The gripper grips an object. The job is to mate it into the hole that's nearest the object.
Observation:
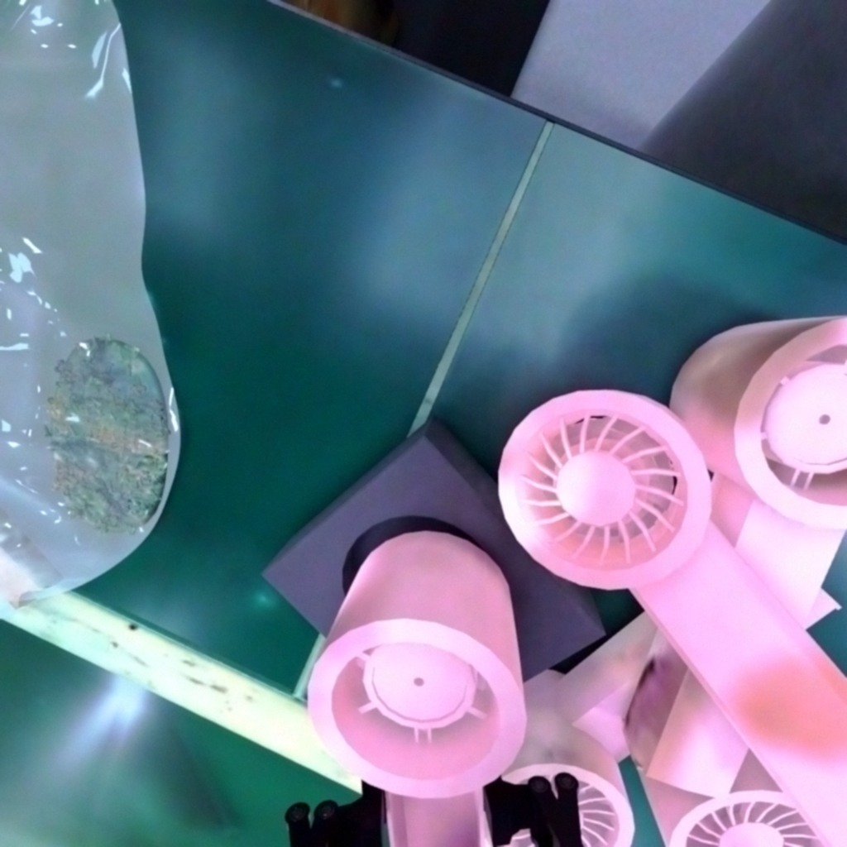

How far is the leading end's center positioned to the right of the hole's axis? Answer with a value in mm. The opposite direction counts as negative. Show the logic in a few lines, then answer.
Leading end at (431, 602), hole at (418, 588)
Gap along the axis ≈ 8.4 mm
Pushed straight in, it lands at (433, 589)
Its miss has a component of 15.2 px to the right
Scale that way ≈ 2.52 px/mm
Offset = 15.2 / 2.52 = 6.0 mm
So: +6.0
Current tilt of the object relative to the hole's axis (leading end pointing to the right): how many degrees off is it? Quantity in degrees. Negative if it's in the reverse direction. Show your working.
Leading end at (431, 602)
30 mm back along its center line: (421, 663)
If it were straight, that would be at (419, 664)
The difference has a component of 2.3 px to the right
At about 3.2 px/mm, that's 2.3 / 3.2 = 0.7 mm
Its tail end leans asin(0.7 / 30) = 1° that way, so its leading end points to the left
So: -1
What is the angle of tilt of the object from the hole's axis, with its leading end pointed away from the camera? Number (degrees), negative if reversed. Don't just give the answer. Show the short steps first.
Leading end at (431, 602)
30 mm back along its center line: (421, 663)
If it were straight, that would be at (419, 664)
The difference has a component of 1.0 px nearer to the camera
At about 2.58 px/mm, that's 1.0 / 2.58 = 0.4 mm
Its tail end leans asin(0.4 / 30) = 1° that way, so its leading end points further from the camera
So: +1
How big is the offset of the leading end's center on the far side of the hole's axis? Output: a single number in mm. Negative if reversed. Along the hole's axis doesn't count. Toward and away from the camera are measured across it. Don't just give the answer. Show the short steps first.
Leading end at (431, 602), hole at (418, 588)
Gap along the axis ≈ 8.4 mm
Pushed straight in, it lands at (433, 589)
Its miss has a component of 2.5 px nearer to the camera
Scale that way ≈ 2.15 px/mm
Offset = 2.5 / 2.15 = 1.2 mm
So: -1.2
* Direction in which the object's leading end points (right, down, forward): [0.12, -0.25, 0.96]
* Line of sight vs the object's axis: 37°
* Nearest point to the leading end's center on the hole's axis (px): (415, 601)
